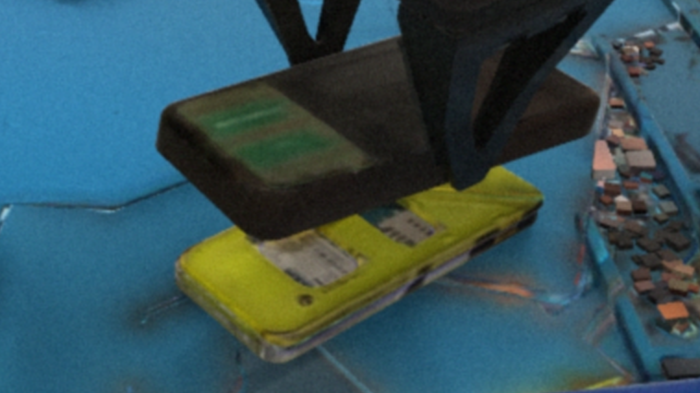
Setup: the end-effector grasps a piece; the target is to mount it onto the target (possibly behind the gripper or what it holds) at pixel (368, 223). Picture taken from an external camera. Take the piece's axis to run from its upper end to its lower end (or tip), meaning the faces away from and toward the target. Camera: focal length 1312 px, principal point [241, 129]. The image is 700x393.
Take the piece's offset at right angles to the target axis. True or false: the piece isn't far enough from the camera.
True

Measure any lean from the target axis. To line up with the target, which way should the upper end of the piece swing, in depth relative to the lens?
Toward the lens

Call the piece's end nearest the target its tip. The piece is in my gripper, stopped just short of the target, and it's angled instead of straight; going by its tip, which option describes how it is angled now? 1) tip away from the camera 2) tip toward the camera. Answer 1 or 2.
2

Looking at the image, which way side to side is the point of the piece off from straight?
Left

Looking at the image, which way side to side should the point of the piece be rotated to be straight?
Right

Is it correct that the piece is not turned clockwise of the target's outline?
No

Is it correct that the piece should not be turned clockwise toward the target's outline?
Yes

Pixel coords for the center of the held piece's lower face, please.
[374, 133]

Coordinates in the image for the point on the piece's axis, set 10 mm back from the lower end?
[379, 105]

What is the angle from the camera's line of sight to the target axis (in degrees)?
53°

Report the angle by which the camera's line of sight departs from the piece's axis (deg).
60°

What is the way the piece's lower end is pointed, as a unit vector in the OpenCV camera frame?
[-0.10, 0.85, 0.52]

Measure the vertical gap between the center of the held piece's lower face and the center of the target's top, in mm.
37.1 mm

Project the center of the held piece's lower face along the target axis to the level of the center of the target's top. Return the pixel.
[366, 228]

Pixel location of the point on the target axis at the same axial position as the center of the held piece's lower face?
[375, 128]
